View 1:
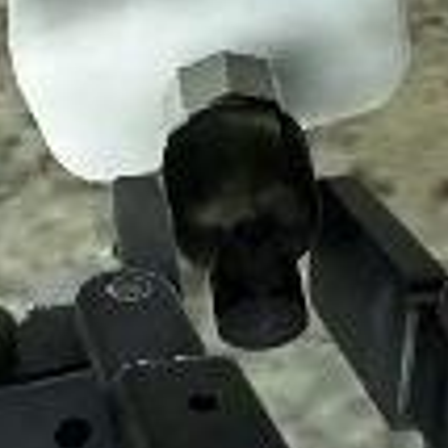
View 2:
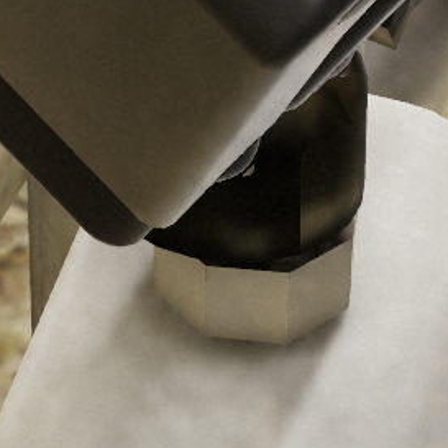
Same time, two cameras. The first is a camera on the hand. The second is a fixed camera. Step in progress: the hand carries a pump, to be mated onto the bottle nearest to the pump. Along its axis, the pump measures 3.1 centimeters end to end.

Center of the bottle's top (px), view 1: [229, 135]
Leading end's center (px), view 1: [234, 156]
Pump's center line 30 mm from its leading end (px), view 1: [262, 323]
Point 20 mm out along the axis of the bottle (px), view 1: [248, 239]
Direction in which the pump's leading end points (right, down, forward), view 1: [-0.02, -0.76, 0.65]
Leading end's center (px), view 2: [226, 178]
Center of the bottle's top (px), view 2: [257, 201]
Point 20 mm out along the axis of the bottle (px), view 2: [263, 35]
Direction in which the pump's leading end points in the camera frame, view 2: [0.02, 0.75, 0.66]
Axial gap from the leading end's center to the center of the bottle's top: 2.0 mm
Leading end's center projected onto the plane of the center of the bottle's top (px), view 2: [226, 194]
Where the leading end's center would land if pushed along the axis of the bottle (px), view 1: [232, 147]

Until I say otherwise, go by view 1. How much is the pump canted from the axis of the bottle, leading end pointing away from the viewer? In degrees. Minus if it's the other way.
-1

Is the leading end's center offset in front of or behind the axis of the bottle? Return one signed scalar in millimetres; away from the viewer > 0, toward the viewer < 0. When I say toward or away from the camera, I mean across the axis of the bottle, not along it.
3.0

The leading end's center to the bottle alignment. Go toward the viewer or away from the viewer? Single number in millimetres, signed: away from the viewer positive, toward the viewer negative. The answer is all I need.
-3.0
